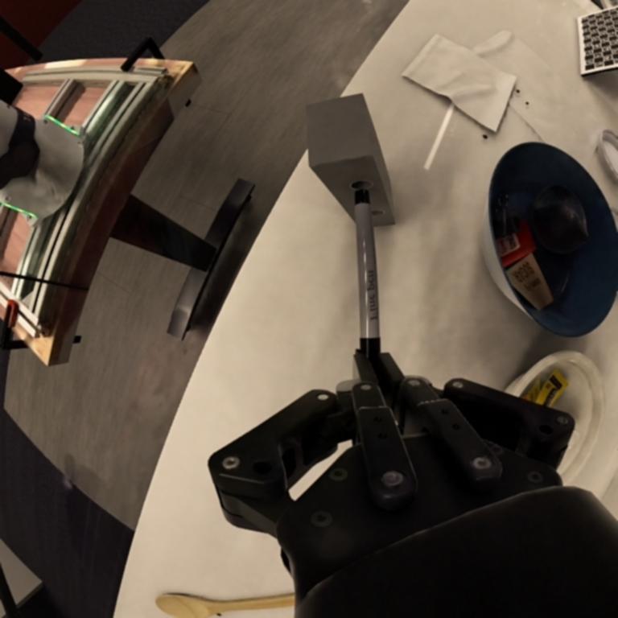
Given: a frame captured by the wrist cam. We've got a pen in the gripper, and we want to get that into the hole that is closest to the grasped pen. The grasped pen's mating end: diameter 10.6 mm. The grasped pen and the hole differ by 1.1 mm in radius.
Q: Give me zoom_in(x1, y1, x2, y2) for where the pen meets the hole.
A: zoom_in(310, 160, 410, 260)
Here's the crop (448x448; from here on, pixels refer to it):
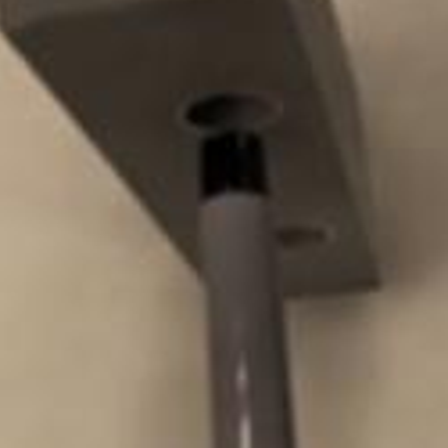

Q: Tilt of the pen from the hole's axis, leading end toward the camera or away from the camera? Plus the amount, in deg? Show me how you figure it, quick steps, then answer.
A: Leading end at [231, 140]
30 mm back along its center line: [247, 355]
If it were straight, that would be at [250, 355]
The difference has a component of 0.3 px toward the camera
At about 1.87 px/mm, that's 0.3 / 1.87 = 0.2 mm
Its back end leans asin(0.2 / 30) = 0° that way
So: 0°

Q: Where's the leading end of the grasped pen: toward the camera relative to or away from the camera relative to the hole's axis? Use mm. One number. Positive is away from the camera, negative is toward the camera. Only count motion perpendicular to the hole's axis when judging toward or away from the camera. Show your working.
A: Leading end at [231, 140], hole at [230, 112]
Gap along the axis ≈ 3.2 mm
Pushed straight in, it lands at [229, 119]
Its miss has a component of 6.9 px away from the camera
Scale that way ≈ 2.98 px/mm
Offset = 6.9 / 2.98 = 2.3 mm
So: +2.3

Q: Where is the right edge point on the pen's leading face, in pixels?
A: [264, 138]

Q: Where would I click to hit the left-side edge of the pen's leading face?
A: [198, 143]

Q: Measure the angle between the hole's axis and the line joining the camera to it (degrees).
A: 66°

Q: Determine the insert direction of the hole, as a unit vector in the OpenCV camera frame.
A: [-0.05, -1.00, 0.02]

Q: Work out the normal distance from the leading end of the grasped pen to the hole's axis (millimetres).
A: 2.3 mm
